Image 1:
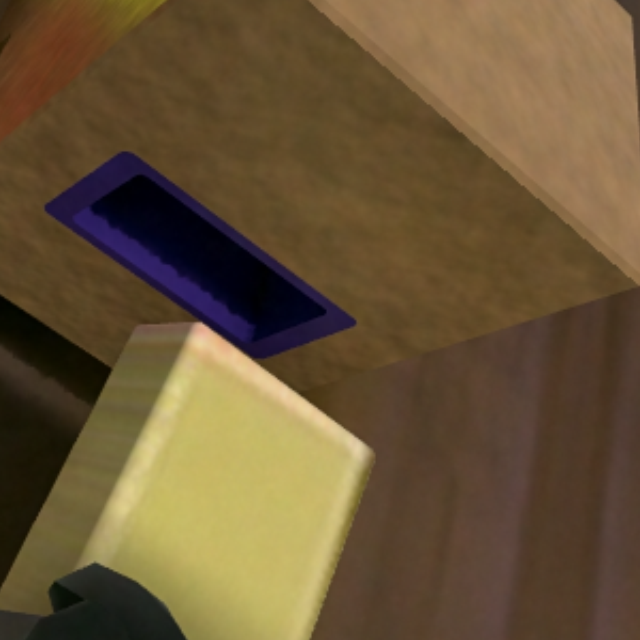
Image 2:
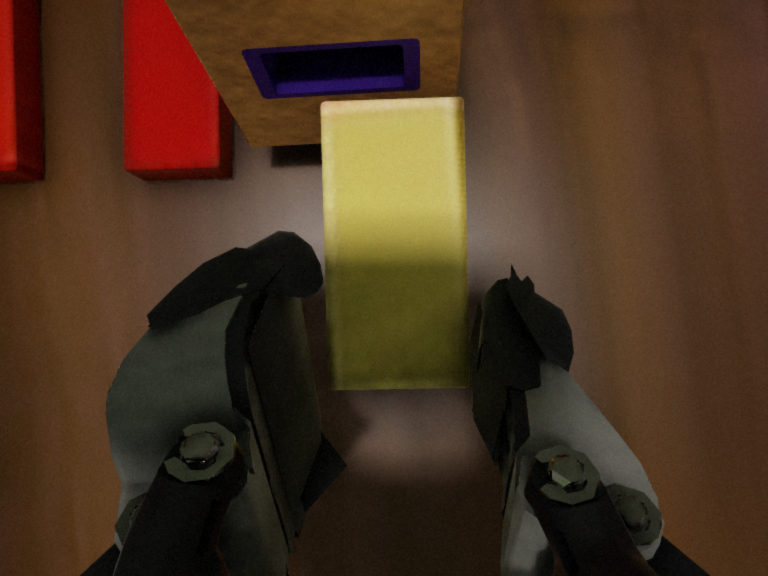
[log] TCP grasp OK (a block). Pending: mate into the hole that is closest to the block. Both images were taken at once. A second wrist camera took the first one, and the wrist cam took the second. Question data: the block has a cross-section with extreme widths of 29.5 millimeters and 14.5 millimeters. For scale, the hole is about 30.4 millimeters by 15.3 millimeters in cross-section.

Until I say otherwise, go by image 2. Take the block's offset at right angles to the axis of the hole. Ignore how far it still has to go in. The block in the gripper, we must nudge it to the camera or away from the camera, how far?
Away from the camera, 1.4 mm.

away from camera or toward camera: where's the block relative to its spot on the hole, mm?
toward camera, 1.4 mm

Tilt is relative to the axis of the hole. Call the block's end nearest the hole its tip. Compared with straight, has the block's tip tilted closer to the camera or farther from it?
Closer to the camera.

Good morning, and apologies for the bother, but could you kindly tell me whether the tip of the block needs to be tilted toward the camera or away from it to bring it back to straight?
Away

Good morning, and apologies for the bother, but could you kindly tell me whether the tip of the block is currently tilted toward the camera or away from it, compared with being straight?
Toward

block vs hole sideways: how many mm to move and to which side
12.3 mm, left
